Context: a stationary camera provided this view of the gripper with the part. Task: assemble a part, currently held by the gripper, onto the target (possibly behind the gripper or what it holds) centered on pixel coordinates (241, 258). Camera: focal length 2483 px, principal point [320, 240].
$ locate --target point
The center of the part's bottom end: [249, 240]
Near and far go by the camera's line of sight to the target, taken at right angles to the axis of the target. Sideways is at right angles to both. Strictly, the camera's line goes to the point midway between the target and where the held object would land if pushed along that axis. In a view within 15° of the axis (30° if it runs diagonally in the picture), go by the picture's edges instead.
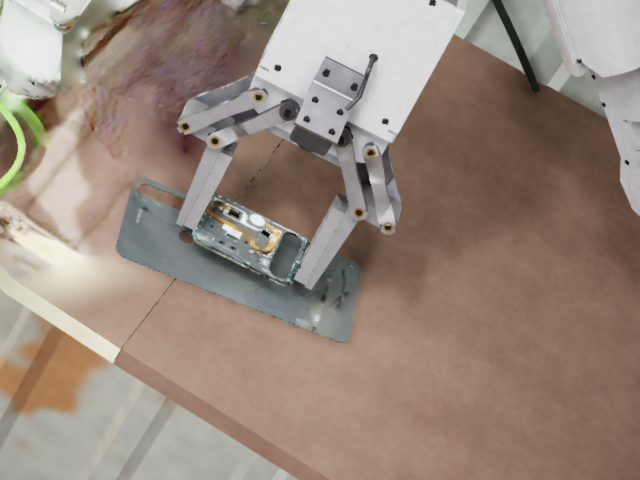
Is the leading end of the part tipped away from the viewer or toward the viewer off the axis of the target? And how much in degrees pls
1° toward

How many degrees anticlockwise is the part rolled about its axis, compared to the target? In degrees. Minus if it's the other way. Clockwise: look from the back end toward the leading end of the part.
-8

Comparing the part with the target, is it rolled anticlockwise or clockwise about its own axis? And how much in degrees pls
8° clockwise

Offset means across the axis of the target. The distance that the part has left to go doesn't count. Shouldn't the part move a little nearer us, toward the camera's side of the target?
Yes

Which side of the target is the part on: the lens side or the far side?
the far side

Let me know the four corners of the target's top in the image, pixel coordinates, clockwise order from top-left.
[134, 172], [362, 263], [349, 346], [113, 253]

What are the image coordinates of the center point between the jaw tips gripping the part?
[241, 257]

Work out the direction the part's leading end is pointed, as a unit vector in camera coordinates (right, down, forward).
[-0.39, 0.64, 0.67]

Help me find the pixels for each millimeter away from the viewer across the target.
1.1

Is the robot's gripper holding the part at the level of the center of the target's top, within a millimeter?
No

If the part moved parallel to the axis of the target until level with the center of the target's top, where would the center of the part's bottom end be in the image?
[241, 253]
